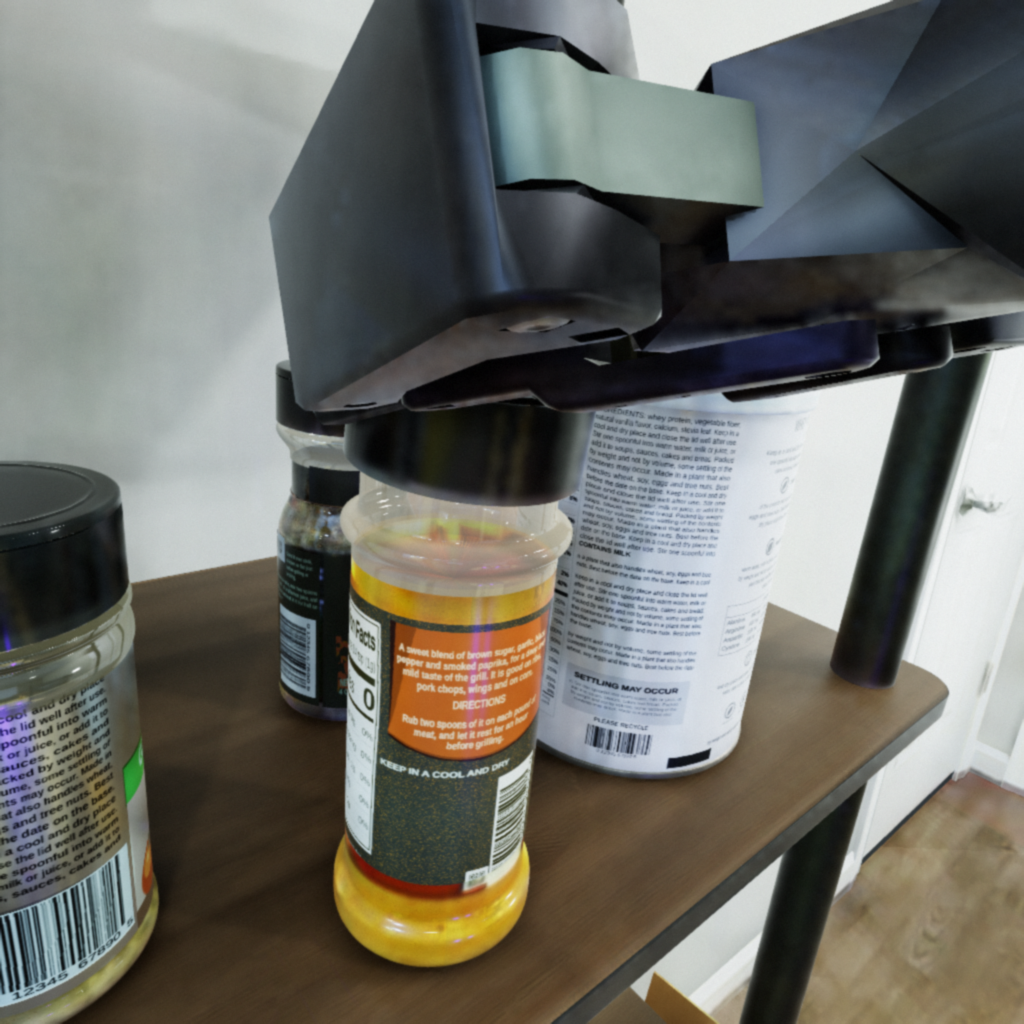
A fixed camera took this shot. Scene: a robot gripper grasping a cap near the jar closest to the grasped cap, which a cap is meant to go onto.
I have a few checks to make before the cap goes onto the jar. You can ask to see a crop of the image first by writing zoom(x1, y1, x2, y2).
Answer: zoom(300, 300, 690, 690)
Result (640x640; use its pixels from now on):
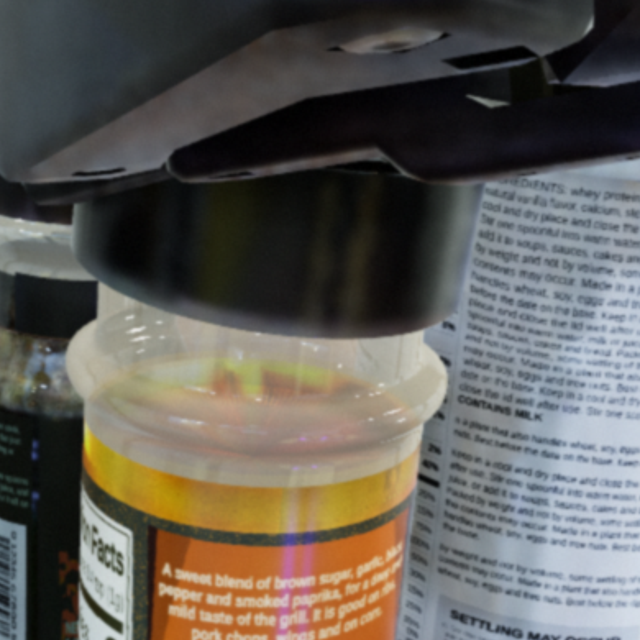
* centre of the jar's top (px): [260, 340]
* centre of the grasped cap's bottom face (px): [269, 264]
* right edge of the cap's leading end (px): [459, 291]
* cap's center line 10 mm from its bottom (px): [279, 195]
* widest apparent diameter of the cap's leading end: 393 px
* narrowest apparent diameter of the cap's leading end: 122 px
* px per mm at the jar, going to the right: 7.0
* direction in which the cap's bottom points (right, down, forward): [-0.16, 0.92, 0.36]
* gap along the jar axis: 1.1 cm
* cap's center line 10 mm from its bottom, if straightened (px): [274, 194]
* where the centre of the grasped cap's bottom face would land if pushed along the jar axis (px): [264, 340]
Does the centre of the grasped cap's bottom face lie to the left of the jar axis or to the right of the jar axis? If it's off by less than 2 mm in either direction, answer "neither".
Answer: neither
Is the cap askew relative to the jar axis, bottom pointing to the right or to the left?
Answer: left
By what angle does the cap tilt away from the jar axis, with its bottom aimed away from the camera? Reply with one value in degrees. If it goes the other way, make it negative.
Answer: 3
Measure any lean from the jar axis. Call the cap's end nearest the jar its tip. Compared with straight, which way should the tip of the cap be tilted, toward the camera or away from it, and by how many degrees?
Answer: Toward the camera, 3°
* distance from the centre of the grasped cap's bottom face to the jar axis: 0.0 cm
